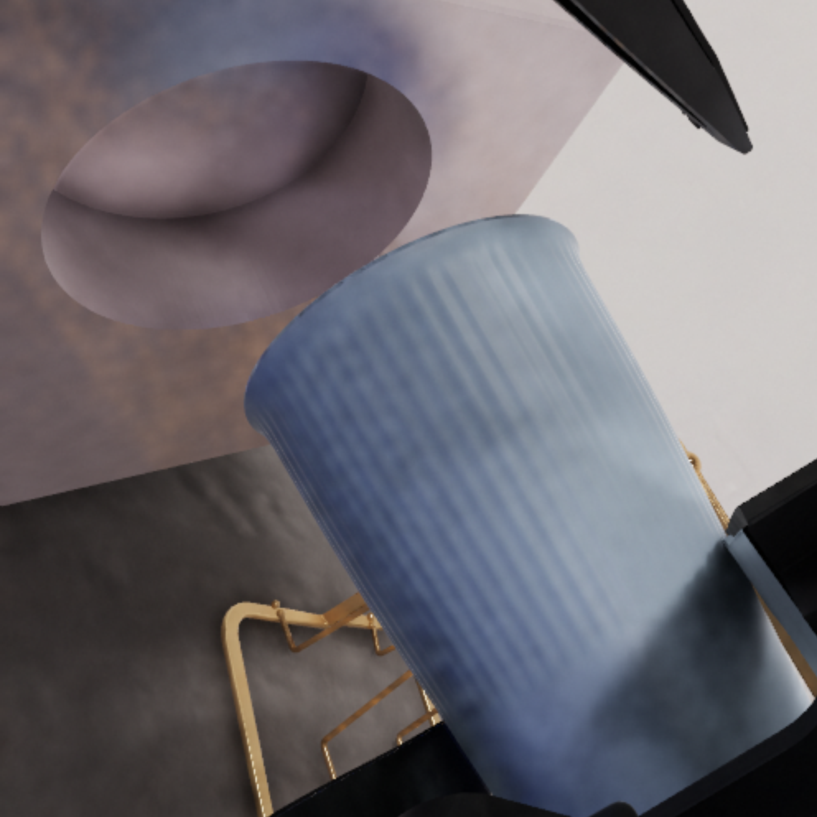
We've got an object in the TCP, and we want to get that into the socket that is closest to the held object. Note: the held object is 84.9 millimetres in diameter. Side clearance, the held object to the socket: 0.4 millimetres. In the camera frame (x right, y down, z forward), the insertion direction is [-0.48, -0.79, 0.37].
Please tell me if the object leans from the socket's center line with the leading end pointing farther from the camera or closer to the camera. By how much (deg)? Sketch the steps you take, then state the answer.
Leading end at [422, 336]
50 mm back along its center line: [530, 523]
If it were straight, that would be at [524, 526]
The difference has a component of 0.9 px farther from the camera
At about 0.87 px/mm, that's 0.9 / 0.87 = 1.0 mm
Its tail end leans asin(1.0 / 50) = 1° that way, so its leading end points closer to the camera
Final answer: closer, 1°
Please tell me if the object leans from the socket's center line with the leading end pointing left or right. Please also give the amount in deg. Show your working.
Leading end at [422, 336]
50 mm back along its center line: [530, 523]
If it were straight, that would be at [524, 526]
The difference has a component of 7.0 px right
At about 4.77 px/mm, that's 7.0 / 4.77 = 1.5 mm
Its tail end leans asin(1.5 / 50) = 2° that way, so its leading end points left
Final answer: left, 2°
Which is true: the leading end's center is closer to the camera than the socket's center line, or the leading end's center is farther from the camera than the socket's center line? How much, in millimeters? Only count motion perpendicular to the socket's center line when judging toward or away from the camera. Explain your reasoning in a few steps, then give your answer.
Leading end at [422, 336], socket at [259, 215]
Gap along the axis ≈ 36.4 mm
Pushed straight in, it lands at [359, 220]
Its miss has a component of 46.3 px farther from the camera
Scale that way ≈ 2.53 px/mm
Offset = 46.3 / 2.53 = 18.3 mm
Final answer: farther, 18.3 mm
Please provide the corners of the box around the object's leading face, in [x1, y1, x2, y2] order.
[242, 211, 576, 437]
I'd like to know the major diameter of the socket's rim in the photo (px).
403 px
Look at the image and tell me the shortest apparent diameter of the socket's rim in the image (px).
249 px
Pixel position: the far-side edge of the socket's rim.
[311, 299]
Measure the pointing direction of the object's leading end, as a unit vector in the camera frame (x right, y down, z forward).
[-0.51, -0.79, 0.35]
